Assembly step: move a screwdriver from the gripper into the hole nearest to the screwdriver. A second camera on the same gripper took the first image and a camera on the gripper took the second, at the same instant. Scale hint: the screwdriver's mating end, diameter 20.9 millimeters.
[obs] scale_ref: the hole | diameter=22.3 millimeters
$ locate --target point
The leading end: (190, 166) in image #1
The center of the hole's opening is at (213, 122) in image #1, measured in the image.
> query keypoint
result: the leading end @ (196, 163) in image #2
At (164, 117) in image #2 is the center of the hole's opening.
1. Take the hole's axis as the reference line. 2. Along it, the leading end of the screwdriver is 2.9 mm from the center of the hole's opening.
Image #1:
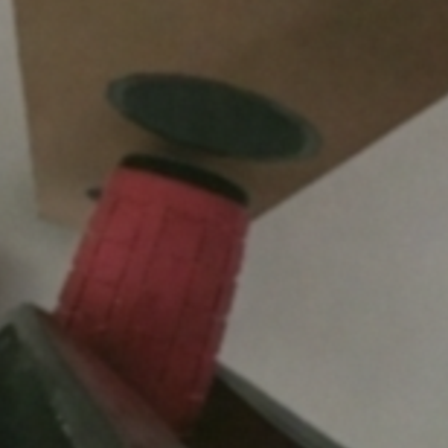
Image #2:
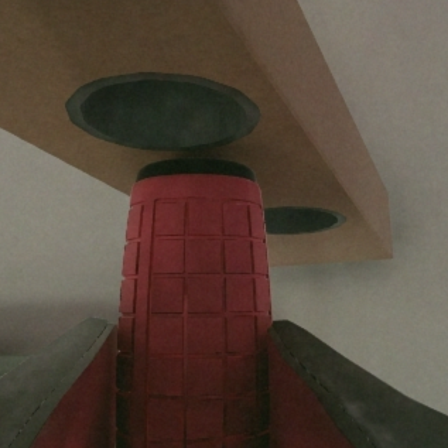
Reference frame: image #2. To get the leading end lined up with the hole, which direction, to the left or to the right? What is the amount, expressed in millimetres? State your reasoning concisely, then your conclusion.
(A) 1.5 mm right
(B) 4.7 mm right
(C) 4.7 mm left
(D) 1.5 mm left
Leading end at (196, 163), hole at (164, 117)
Gap along the axis ≈ 2.9 mm
Pushed straight in, it lands at (196, 145)
Its miss has a component of 32.9 px to the right
Scale that way ≈ 6.96 px/mm
Offset = 32.9 / 6.96 = 4.7 mm
Final answer: C
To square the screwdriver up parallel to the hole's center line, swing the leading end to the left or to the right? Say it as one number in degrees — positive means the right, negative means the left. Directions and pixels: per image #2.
1
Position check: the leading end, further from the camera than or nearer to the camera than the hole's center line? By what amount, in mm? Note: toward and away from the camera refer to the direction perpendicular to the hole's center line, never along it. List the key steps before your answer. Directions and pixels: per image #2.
Image #2: leading end at (196, 163), hole at (164, 117)
Image #1: leading end at (190, 166), hole at (213, 122)
Let g be the gap along the axis, d the offset away from image #2's camera, and s the offset to the right in image #2
s ≈ 4.7 mm
In image #2 it looks 6.7 mm out along the axis: 0.92 g + 0.4 d - 0.01 s = 6.7
In image #1 it looks -1.4 mm across the axis (right is positive): -0.54 d + 0.84 s = -1.4
Solving: g = 3.0 mm, d = 9.9 mm
Final answer: Further, 9.9 mm
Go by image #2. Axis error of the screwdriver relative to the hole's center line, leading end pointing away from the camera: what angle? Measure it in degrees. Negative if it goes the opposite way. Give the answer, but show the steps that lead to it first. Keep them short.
If it were straight, the screwdriver would be seen about 70° from end-on
It's seen about 78° from end-on
Its rear end leans 78 - 70 = 8° further from the camera, so its leading end points nearer to the camera
Final answer: -8
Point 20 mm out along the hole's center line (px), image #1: (168, 288)
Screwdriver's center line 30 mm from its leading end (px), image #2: (195, 371)
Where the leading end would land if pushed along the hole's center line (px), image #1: (195, 145)
